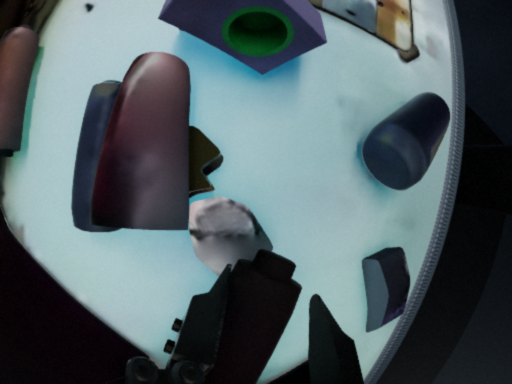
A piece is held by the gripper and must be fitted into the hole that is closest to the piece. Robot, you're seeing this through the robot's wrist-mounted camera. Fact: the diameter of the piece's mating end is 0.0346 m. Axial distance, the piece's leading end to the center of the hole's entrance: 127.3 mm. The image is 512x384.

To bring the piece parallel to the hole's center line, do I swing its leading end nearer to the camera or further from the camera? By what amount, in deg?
further, 2.6°
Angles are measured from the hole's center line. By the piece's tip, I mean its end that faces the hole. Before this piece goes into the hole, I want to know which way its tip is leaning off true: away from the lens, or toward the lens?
Toward the lens
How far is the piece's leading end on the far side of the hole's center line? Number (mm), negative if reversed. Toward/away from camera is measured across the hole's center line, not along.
3.5
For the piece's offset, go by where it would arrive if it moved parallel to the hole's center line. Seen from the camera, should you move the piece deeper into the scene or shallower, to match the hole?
Shallower
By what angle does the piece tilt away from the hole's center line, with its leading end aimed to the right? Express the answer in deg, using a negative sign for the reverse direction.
22.6
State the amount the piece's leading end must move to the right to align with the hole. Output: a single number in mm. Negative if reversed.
-11.0
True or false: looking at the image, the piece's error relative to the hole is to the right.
True
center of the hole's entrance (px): [257, 33]
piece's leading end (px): [278, 256]
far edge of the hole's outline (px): [258, 52]
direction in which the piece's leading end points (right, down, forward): [0.40, -0.91, 0.10]
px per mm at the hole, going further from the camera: 1.1
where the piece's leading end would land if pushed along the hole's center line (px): [275, 37]
